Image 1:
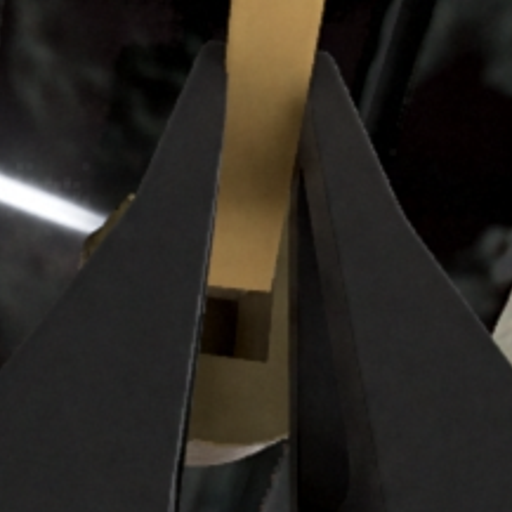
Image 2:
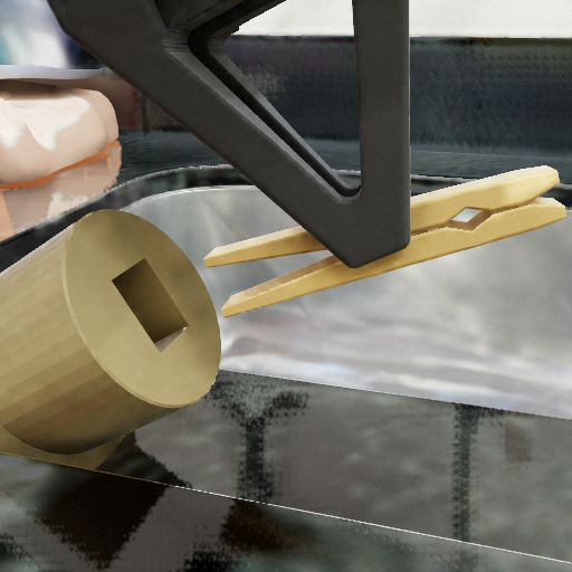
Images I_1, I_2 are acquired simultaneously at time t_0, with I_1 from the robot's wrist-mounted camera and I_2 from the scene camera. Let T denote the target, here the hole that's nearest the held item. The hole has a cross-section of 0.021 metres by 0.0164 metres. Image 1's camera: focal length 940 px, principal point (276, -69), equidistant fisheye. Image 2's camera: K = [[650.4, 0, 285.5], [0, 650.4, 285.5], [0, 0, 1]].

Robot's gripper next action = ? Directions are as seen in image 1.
Tilt the held item's tail end 8° right and 15° toward the bottom of the picture, pivoting on its leading end. Shift the held item 3.7 mm toward the bottom of the picture. Then push it straight in.
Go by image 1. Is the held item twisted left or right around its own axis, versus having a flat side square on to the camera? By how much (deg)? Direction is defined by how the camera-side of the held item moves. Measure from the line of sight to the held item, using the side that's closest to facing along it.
Right, 2°
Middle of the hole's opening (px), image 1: (228, 301)
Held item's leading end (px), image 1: (241, 250)
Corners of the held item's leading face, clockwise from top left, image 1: (214, 210), (275, 217), (269, 291), (204, 284)
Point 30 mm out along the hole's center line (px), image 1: (268, 250)
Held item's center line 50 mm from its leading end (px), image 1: (271, 28)
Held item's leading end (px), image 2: (219, 282)
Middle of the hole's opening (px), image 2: (152, 304)
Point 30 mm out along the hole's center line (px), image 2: (245, 251)
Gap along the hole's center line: 18.6 mm
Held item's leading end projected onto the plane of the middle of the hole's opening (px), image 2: (163, 312)
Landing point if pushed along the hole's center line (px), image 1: (219, 281)
